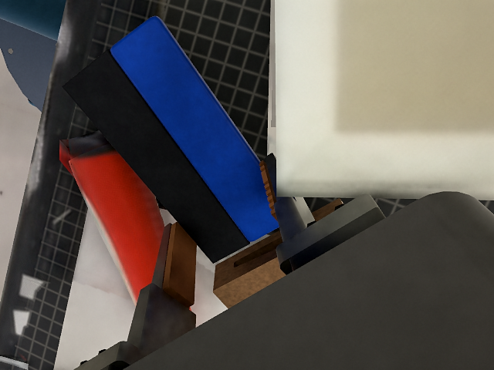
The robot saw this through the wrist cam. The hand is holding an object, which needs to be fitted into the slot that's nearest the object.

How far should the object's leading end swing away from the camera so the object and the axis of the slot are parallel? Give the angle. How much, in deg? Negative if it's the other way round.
+5
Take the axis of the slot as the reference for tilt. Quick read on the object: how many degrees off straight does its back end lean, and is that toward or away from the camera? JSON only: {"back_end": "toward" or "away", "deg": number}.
{"back_end": "away", "deg": 5}
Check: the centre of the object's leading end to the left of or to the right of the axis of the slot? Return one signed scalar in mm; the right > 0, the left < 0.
-7
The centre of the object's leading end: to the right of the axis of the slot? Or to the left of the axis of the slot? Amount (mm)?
Left, 7 mm
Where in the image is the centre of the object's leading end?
[253, 241]
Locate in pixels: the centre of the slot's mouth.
[276, 243]
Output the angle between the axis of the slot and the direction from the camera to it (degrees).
57°
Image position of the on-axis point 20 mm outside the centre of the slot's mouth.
[252, 212]
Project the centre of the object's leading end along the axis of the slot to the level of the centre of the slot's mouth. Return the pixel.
[262, 252]
